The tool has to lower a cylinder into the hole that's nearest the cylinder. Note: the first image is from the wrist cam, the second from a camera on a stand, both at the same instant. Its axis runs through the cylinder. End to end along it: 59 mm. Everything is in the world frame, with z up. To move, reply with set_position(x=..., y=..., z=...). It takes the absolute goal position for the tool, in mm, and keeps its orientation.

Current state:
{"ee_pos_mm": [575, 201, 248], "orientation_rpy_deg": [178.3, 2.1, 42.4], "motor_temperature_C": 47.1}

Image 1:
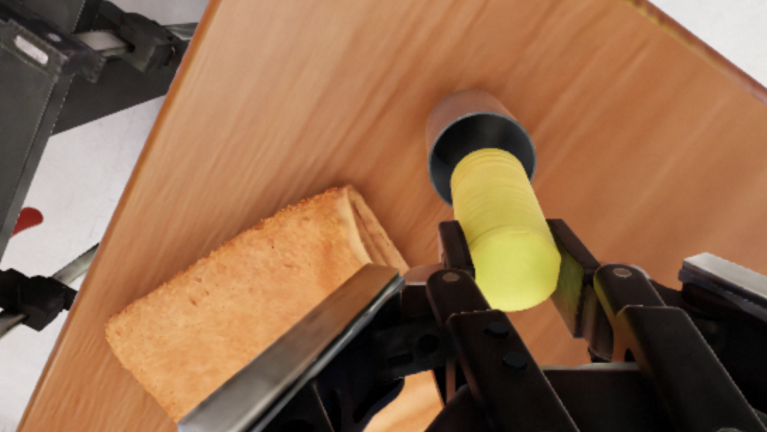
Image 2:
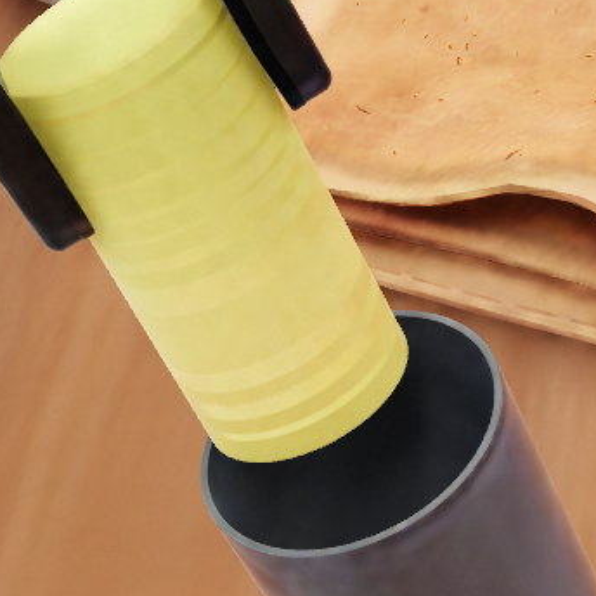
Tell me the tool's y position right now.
201
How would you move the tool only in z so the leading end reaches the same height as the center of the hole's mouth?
set_position(x=575, y=201, z=243)
